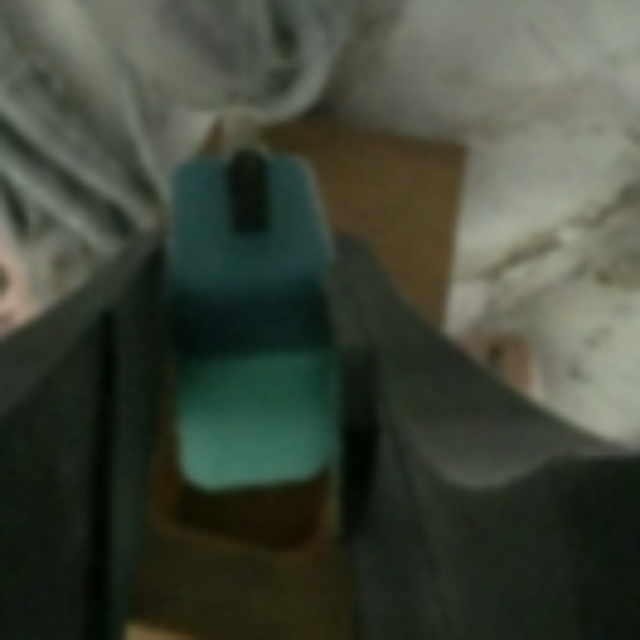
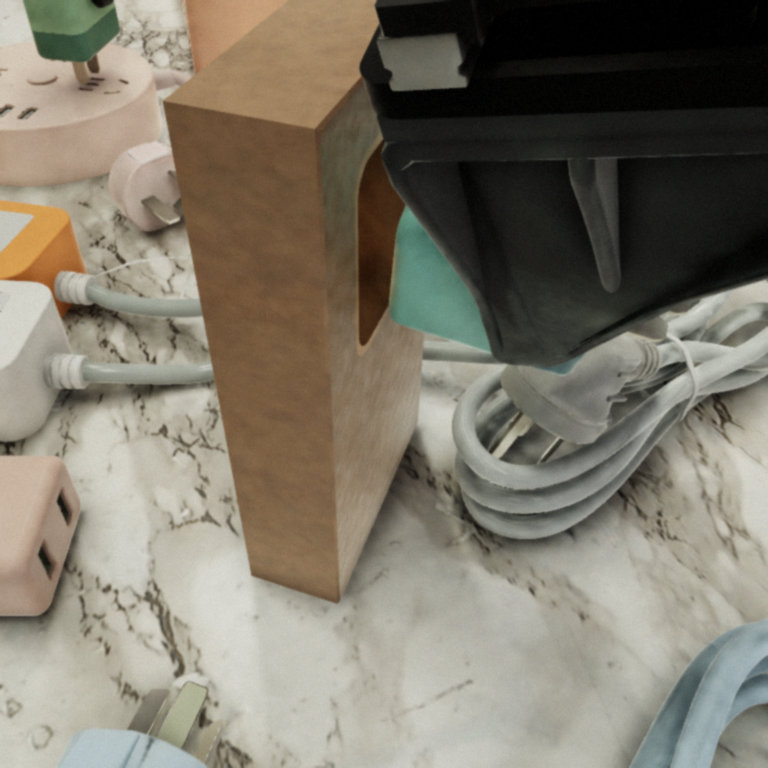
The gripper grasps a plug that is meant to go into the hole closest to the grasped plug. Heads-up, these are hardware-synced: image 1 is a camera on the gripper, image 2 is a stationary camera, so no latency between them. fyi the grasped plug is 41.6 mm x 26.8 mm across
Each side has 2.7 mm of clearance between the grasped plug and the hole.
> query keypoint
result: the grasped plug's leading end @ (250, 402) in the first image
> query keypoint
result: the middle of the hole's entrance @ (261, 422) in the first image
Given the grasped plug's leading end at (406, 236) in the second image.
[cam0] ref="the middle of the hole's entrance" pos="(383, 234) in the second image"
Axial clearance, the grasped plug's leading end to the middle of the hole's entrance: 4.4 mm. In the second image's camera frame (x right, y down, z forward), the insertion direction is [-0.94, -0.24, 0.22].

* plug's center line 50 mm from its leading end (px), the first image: (246, 188)
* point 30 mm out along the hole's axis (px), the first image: (261, 324)
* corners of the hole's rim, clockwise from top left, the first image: (222, 316), (362, 346), (311, 560), (137, 515)
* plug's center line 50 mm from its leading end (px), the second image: (623, 303)
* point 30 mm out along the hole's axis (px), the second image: (516, 262)
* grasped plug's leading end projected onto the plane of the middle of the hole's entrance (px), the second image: (387, 232)
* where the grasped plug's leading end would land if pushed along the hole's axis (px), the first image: (250, 415)
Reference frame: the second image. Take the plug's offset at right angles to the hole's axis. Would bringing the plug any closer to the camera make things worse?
No
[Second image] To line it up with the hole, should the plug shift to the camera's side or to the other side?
the camera's side
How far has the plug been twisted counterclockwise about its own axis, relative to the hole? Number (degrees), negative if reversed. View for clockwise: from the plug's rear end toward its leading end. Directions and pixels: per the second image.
+21
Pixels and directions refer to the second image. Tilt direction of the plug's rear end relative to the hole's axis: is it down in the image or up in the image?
down
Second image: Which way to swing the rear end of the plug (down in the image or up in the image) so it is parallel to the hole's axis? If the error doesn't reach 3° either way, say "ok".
up
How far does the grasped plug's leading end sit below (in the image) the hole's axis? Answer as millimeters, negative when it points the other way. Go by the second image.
-1
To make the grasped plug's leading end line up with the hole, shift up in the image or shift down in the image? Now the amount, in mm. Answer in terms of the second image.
down, 1 mm
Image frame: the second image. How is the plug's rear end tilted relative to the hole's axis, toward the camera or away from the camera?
away
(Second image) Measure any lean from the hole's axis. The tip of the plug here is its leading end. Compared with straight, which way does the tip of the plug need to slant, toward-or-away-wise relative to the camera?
Away from the camera
